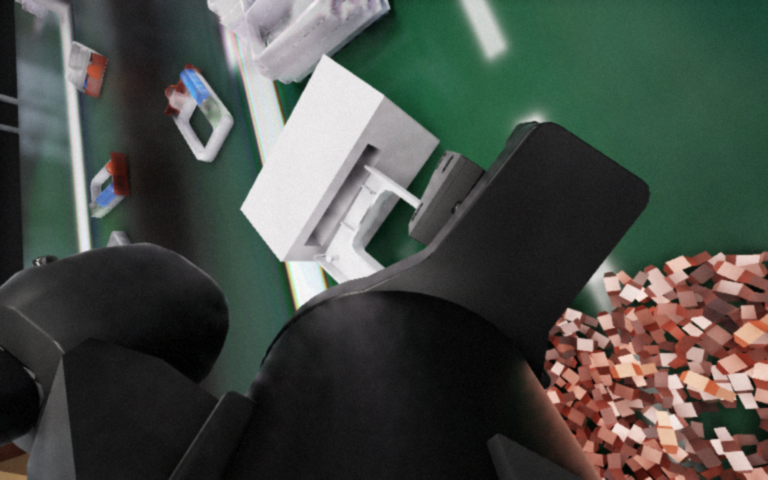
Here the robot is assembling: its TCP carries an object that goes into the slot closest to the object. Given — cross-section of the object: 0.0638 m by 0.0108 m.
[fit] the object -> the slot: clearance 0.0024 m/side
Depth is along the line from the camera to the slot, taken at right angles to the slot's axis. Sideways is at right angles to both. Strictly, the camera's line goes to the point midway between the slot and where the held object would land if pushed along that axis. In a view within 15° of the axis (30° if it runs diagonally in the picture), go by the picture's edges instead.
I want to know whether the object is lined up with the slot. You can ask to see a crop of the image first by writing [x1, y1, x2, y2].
[240, 50, 480, 290]
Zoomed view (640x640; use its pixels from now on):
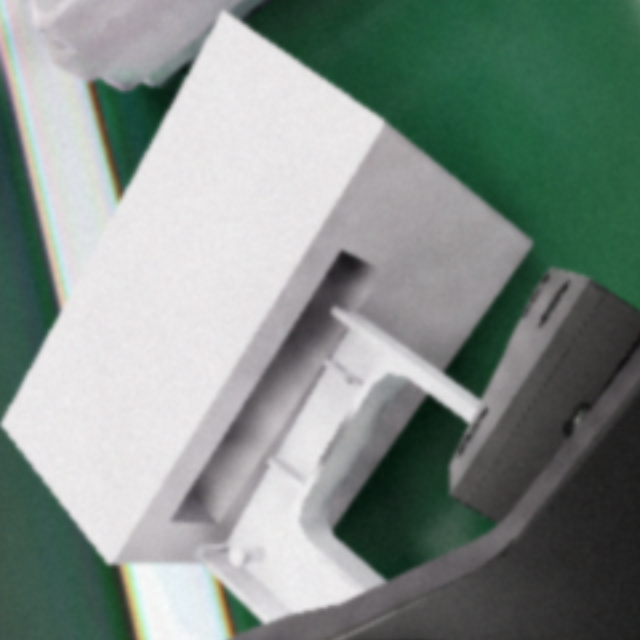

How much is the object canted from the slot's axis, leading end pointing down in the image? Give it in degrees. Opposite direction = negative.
5

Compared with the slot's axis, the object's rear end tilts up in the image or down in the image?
up

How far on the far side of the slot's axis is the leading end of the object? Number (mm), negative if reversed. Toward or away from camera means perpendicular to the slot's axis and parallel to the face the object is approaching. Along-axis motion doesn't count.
7

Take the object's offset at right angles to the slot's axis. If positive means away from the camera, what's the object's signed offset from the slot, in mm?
+7 mm

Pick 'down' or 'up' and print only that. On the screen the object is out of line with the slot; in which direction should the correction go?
up

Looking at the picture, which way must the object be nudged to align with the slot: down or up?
Up

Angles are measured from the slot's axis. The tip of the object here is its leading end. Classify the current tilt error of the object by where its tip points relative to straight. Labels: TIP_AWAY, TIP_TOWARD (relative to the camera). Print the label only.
TIP_TOWARD

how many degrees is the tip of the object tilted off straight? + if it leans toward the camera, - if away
+4°
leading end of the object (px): x=275, y=438
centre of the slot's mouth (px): x=274, y=398
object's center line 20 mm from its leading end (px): x=339, y=491
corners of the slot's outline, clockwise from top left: x=341, y=249, x=383, y=271, x=218, y=524, x=169, y=521
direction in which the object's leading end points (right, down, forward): [-0.72, -0.59, 0.37]
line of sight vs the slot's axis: 54°
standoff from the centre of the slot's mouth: 2 mm
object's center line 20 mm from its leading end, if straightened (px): x=331, y=495
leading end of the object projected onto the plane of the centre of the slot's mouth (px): x=268, y=431
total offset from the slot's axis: 9 mm
